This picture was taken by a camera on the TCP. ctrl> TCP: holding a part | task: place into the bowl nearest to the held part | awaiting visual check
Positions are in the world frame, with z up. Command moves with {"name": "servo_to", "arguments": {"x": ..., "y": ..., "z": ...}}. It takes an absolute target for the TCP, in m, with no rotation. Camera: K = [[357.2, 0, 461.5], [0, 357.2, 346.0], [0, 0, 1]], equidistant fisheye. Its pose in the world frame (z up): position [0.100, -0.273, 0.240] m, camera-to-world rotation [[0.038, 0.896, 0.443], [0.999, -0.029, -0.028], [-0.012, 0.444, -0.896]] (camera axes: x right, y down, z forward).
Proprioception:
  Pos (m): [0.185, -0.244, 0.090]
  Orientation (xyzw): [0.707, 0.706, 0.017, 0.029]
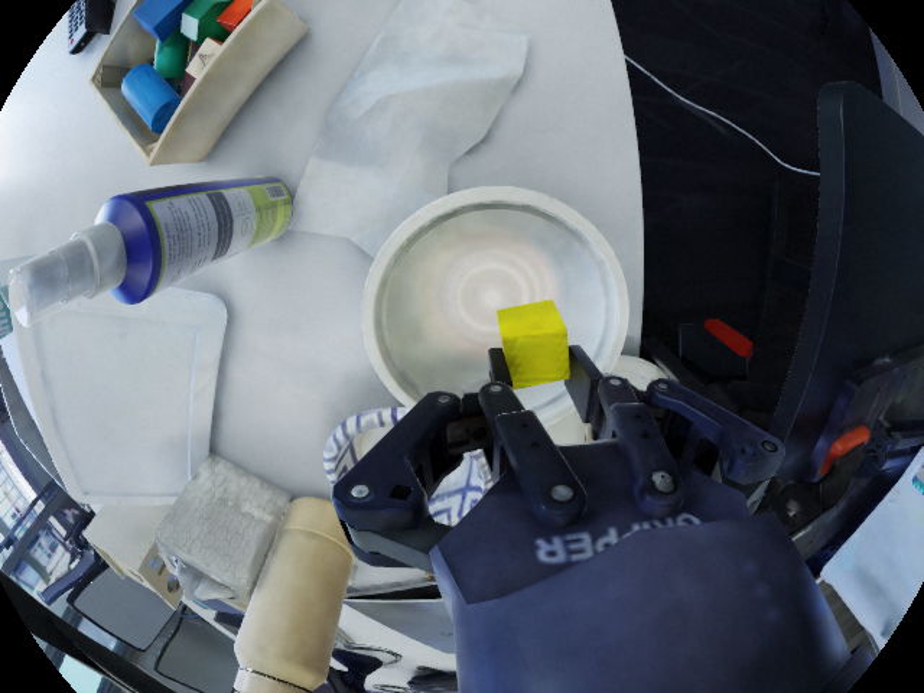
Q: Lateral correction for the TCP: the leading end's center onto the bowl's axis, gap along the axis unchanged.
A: {"name": "servo_to", "arguments": {"x": 0.190, "y": -0.258, "z": 0.090}}
